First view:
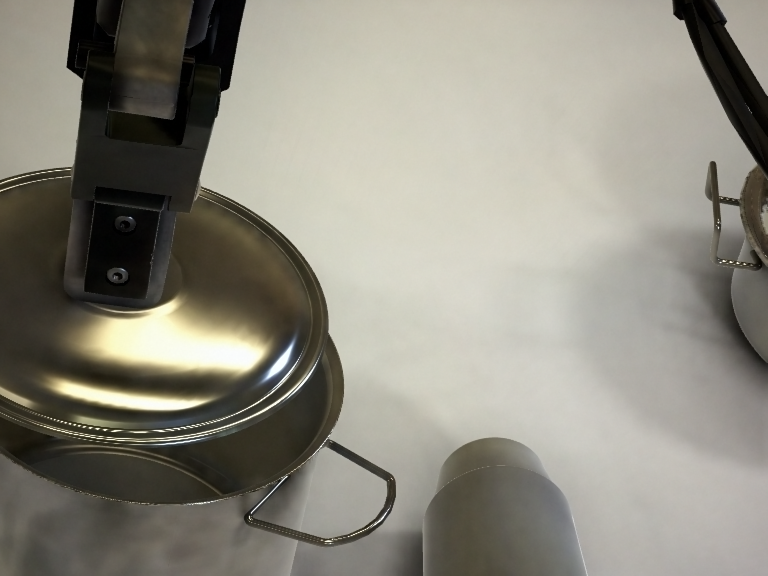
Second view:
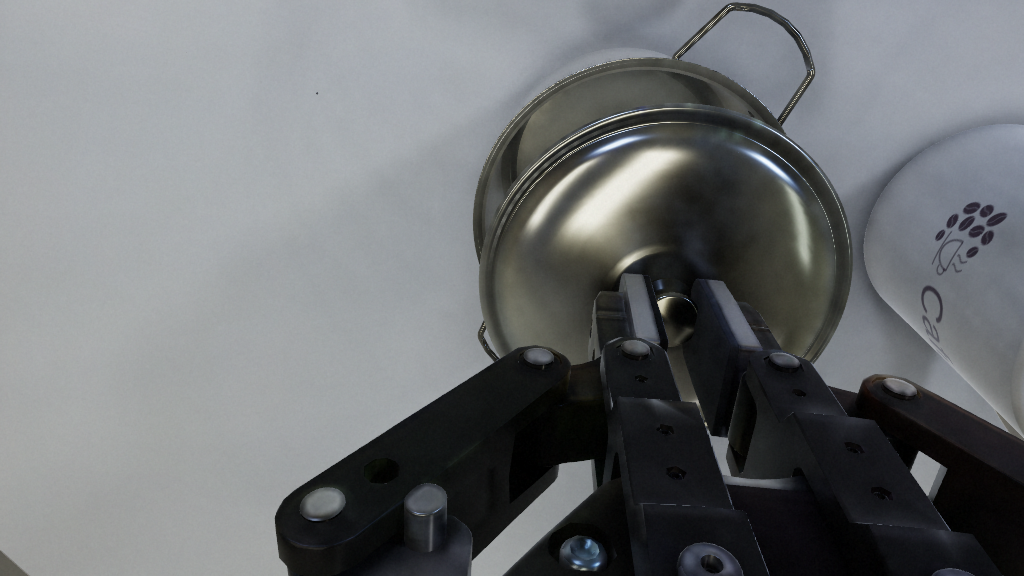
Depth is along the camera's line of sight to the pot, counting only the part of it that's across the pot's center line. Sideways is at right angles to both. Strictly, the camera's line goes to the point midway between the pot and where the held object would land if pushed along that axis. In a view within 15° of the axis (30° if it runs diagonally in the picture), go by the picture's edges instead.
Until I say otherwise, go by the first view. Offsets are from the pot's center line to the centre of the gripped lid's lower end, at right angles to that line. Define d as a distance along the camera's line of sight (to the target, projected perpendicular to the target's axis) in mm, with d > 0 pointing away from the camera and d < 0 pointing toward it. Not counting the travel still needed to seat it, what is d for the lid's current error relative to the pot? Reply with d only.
-5.9

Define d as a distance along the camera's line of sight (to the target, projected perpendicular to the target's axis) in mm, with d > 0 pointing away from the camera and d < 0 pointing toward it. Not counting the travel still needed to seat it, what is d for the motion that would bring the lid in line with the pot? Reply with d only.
5.9

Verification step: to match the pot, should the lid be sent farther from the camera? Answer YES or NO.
YES

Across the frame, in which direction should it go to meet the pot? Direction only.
right

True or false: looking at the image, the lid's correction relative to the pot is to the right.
True

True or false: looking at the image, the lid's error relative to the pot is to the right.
False
